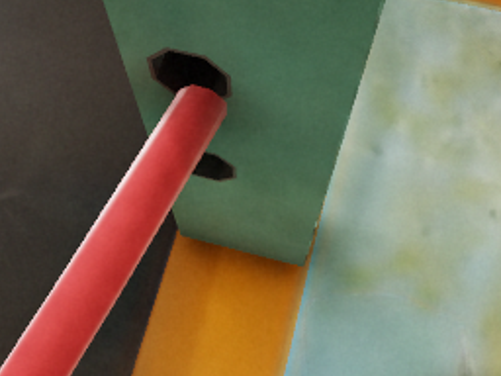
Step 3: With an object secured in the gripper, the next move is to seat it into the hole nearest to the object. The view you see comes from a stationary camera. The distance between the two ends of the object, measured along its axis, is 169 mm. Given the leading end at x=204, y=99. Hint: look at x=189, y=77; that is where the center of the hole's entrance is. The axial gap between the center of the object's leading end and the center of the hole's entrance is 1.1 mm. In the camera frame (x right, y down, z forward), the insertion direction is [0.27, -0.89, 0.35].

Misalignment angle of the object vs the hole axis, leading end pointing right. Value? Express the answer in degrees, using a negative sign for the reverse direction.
8.5
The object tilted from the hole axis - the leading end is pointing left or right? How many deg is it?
Right, 8.5°
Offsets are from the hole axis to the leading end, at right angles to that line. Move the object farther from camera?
No
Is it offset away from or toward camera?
Away
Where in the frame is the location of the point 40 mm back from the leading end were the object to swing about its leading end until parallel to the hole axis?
x=130, y=321
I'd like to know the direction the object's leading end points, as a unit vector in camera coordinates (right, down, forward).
[0.41, -0.84, 0.35]
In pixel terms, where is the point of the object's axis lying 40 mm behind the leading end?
x=94, y=307
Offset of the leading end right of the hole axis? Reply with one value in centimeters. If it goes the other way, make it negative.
0.36
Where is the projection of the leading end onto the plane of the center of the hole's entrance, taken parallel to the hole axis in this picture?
x=206, y=94
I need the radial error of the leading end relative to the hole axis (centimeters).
0.52 cm
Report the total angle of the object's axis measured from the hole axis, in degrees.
8.5°
